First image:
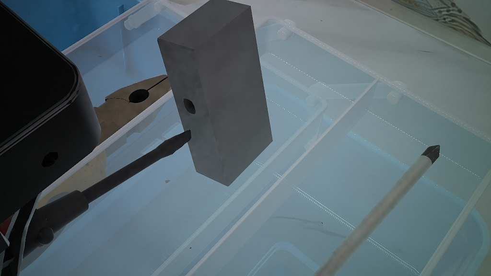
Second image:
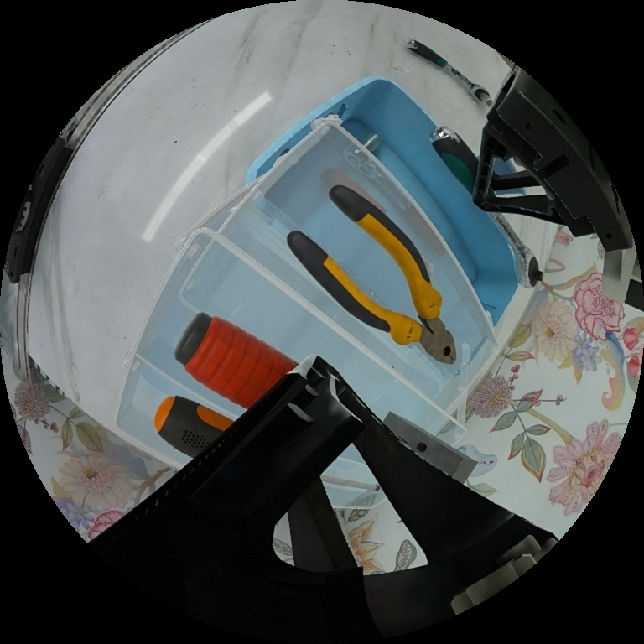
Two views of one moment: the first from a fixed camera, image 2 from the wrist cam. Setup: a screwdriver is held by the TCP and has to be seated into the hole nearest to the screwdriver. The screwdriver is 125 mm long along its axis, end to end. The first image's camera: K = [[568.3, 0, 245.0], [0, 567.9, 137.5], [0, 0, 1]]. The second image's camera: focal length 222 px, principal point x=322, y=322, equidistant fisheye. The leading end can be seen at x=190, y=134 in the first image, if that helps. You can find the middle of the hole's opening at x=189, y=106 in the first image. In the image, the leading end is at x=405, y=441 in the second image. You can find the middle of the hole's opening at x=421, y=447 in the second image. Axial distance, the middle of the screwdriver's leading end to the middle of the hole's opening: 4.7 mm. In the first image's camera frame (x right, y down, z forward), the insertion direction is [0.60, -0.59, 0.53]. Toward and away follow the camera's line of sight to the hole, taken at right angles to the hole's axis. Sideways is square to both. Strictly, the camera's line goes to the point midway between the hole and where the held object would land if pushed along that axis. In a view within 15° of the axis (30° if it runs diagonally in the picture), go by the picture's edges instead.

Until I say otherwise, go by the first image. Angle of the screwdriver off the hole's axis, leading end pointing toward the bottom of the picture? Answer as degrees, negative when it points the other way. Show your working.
Leading end at x=190, y=134
50 mm back along its center line: x=78, y=201
If it were straight, that would be at x=89, y=224
The difference has a component of 24.5 px toward the top of the picture
At about 3.12 px/mm, that's 24.5 / 3.12 = 7.9 mm
Its back end leans asin(7.9 / 50) = 9° that way, so its leading end points toward the bottom of the picture
So: 9
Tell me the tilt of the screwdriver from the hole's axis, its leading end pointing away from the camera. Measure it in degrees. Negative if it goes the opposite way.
6
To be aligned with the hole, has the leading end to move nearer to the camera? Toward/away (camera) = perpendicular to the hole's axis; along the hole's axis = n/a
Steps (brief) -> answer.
The first image: leading end at x=190, y=134, hole at x=189, y=106
The second image: leading end at x=405, y=441, hole at x=421, y=447
Let g be the gap along the axis, d the offset away from the first image's camera, and s the offset downward in the first image
s ≈ 7.9 mm
In the first image it looks 6.5 mm out along the axis: 0.86 g + 0.5 d - 0.01 s = 6.5
In the second image it looks -0.2 mm across the axis (down is positive): -0.86 d + 0.51 s = -0.2
Solving: g = 4.8 mm, d = 4.9 mm
So: yes
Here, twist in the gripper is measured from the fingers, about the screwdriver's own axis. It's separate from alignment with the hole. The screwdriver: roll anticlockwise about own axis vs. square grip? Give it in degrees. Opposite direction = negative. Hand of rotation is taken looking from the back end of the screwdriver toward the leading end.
18
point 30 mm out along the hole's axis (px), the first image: x=131, y=155
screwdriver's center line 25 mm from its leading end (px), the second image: x=387, y=435
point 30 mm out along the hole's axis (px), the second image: x=393, y=437
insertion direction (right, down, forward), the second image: [0.75, 0.54, 0.38]
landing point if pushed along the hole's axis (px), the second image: x=409, y=442
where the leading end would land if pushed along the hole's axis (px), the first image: x=198, y=126
